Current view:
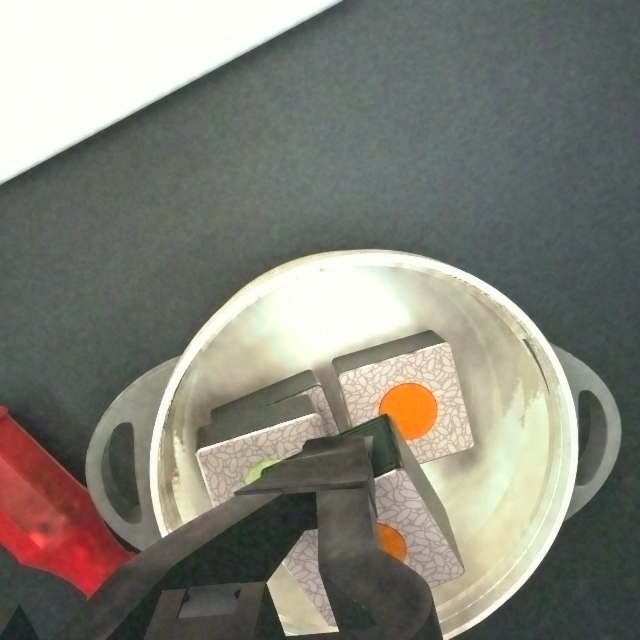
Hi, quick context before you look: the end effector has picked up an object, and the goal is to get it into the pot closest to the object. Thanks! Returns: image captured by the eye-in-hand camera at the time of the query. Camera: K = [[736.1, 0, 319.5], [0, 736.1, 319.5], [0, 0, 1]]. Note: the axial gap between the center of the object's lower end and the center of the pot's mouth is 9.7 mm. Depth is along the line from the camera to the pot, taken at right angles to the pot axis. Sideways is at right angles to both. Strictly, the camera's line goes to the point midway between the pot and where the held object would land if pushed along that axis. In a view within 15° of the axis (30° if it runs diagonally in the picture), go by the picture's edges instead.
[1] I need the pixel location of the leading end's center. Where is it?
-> [354, 490]
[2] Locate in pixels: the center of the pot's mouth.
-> [371, 470]
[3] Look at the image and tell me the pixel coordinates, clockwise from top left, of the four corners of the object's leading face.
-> [256, 469], [387, 408], [447, 510], [324, 563]
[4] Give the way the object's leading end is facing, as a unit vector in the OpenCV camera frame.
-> [-0.06, -0.46, 0.89]
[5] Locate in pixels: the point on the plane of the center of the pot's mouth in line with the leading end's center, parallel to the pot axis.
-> [348, 474]
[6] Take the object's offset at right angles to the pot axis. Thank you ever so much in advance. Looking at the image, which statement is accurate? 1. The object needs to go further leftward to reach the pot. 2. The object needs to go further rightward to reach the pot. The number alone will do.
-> 2
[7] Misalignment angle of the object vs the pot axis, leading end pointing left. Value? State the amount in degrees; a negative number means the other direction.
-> -8.0
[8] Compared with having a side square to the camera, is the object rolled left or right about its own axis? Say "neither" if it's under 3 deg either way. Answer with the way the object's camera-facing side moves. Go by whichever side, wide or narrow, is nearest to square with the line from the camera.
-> left
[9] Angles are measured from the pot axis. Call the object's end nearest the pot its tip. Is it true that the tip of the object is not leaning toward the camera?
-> No
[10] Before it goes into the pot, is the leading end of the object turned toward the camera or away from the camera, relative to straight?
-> toward
